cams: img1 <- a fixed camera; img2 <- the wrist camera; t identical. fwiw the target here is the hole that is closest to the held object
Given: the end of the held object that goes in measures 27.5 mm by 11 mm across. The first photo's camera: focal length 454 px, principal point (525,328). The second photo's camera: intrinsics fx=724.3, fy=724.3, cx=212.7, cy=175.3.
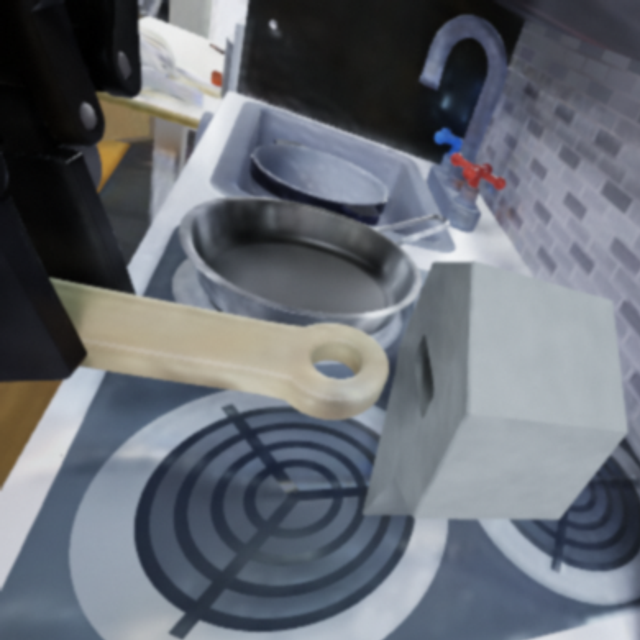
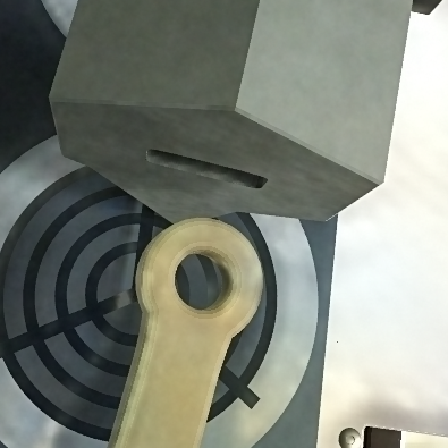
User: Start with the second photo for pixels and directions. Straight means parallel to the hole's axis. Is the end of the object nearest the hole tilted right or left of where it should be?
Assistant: right

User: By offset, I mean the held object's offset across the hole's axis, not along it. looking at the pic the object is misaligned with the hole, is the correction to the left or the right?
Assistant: to the left
